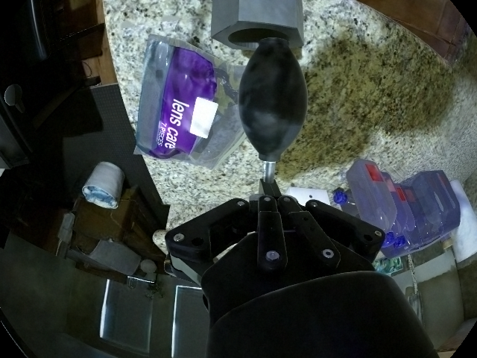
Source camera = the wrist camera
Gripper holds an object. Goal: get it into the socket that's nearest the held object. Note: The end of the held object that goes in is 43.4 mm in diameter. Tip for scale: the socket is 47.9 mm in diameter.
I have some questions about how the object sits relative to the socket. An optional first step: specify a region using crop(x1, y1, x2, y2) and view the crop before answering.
crop(120, 0, 350, 230)
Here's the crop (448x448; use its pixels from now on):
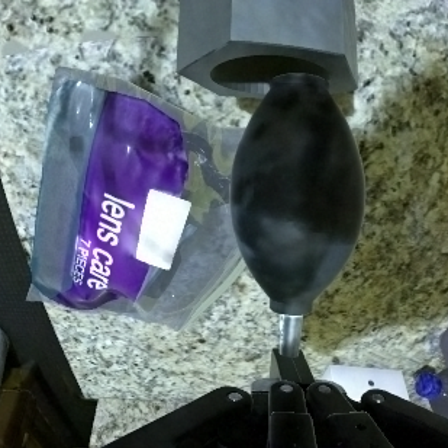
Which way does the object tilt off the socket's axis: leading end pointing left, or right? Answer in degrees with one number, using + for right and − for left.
-1
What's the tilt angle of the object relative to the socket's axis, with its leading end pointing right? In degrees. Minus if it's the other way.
-1
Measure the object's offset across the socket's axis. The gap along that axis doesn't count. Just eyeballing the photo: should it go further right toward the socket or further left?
It should go further left.
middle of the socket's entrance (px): [270, 77]
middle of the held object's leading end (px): [299, 82]
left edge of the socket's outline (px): [210, 78]
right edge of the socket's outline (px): [331, 80]
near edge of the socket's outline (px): [268, 54]
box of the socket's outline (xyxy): [210, 54, 331, 94]
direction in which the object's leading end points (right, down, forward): [0.01, -0.93, -0.36]
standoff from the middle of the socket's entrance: 1.2 mm
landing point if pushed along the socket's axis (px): [299, 79]
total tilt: 1°
